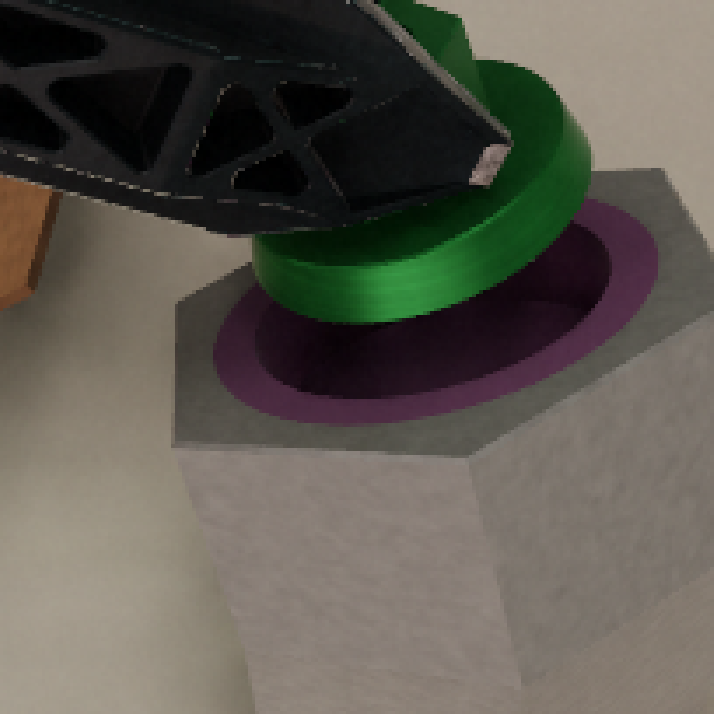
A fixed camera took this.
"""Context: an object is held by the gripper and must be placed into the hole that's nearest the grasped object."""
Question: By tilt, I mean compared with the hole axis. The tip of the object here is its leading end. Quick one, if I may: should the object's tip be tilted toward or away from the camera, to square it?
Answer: Toward
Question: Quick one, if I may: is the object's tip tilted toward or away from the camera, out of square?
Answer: Away
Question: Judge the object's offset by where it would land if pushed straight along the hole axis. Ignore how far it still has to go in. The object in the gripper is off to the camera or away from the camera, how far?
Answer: Away from the camera, 5.5 mm.
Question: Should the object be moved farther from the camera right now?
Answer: No
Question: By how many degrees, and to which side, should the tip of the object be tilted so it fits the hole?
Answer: 5° to the left
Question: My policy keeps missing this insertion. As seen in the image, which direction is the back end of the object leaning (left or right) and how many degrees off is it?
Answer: Left, 5 degrees
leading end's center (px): (417, 206)
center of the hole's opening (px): (427, 299)
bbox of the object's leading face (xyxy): [253, 95, 593, 326]
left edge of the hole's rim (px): (254, 345)
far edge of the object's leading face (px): (391, 115)
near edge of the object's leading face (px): (447, 311)
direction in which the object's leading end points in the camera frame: [0.41, 0.64, 0.65]
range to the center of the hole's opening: 20.9 cm
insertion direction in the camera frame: [0.32, 0.79, 0.52]
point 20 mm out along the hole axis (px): (390, 149)
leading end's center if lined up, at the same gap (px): (409, 228)
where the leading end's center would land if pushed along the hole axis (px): (434, 276)
